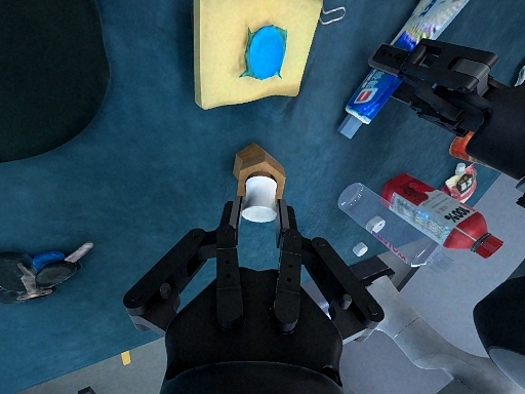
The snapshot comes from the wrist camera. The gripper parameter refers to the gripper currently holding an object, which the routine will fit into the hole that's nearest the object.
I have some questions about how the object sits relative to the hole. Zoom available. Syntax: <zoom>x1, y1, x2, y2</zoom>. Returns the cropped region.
<zoom>210, 120, 320, 230</zoom>
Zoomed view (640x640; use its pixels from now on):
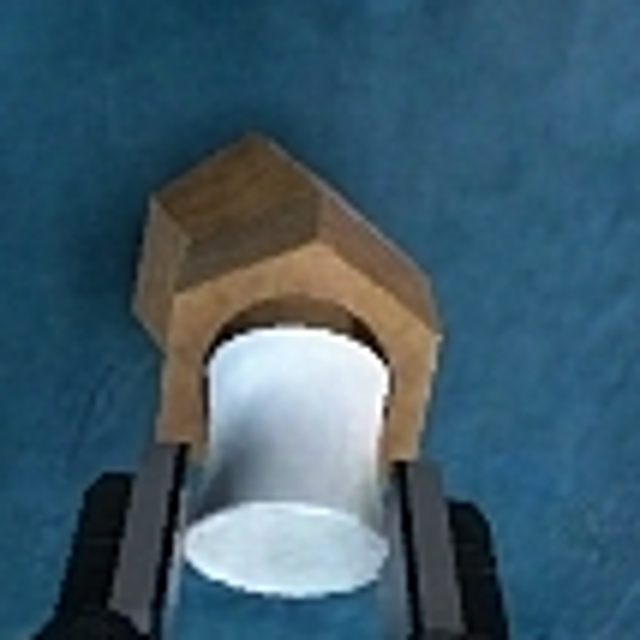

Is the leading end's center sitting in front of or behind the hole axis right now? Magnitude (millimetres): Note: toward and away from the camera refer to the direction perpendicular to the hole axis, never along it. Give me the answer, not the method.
5.2 mm in front

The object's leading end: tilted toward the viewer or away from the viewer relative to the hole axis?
Toward

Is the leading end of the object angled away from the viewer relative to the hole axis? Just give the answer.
No
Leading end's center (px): (298, 378)
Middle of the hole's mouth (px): (295, 387)
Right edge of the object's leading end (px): (387, 383)
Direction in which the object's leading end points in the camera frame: [0.05, -0.88, 0.48]
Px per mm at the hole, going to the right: 6.0
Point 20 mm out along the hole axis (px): (293, 435)

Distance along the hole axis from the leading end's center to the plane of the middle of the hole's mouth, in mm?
Can't tell exactly from this far: roughly 3 to 26 mm. A closer look would help.
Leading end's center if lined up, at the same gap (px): (294, 408)
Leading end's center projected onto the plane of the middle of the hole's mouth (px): (299, 357)
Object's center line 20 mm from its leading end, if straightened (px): (295, 428)
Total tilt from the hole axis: 37 degrees
